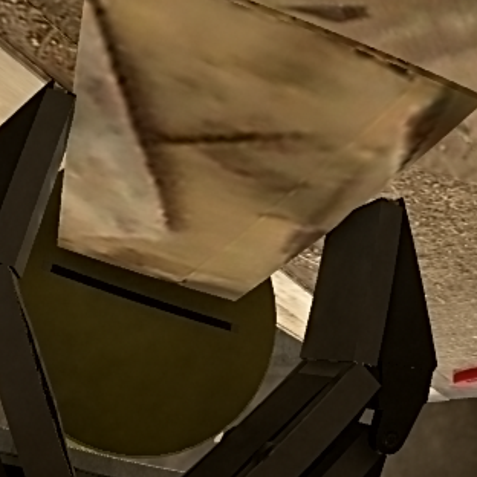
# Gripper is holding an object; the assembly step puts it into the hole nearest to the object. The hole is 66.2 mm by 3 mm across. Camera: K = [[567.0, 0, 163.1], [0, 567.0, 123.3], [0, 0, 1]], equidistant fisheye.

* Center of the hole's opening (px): [145, 300]
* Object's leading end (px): [148, 273]
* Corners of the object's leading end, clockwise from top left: [59, 241], [235, 295], [235, 301], [57, 247]
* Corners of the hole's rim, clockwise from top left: [52, 263], [231, 323], [230, 331], [50, 271]
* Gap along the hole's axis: 7.9 mm
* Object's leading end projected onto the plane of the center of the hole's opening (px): [139, 278]
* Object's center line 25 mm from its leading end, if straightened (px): [182, 252]
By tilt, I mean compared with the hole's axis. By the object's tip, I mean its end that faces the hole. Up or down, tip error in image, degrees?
Down 11.2°
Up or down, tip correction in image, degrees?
Up 11.2°
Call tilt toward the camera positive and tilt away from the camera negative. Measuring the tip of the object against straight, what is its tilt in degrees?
-1.8°
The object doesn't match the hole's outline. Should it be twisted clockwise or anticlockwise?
anticlockwise
